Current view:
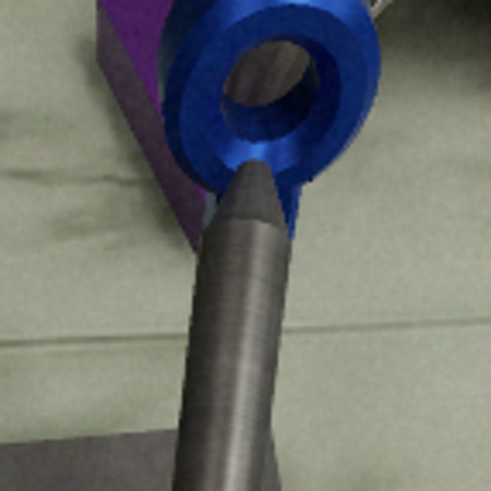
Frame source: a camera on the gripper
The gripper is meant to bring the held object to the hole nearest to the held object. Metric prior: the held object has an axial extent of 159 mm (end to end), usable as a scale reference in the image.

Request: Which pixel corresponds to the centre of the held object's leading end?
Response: (254, 166)

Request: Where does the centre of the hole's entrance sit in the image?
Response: (271, 107)

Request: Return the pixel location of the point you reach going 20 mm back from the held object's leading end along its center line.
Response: (234, 333)

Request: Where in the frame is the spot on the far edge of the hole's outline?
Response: (281, 167)

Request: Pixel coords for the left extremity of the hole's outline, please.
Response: (208, 131)

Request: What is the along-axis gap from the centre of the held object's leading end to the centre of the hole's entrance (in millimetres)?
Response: 9.0 mm

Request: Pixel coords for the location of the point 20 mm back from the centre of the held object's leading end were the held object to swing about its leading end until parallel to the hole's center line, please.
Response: (274, 286)

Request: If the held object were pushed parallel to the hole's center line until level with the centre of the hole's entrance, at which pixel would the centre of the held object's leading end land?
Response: (245, 115)

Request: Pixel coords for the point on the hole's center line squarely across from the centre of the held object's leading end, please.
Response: (280, 158)

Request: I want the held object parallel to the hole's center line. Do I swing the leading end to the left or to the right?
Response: Left

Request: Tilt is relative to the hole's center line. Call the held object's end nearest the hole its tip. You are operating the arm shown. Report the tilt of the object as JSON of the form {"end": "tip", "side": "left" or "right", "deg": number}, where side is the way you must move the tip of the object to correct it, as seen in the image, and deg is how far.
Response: {"end": "tip", "side": "left", "deg": 17}

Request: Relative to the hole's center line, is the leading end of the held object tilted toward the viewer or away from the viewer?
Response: Toward

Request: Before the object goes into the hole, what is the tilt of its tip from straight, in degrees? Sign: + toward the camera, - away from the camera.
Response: +22°
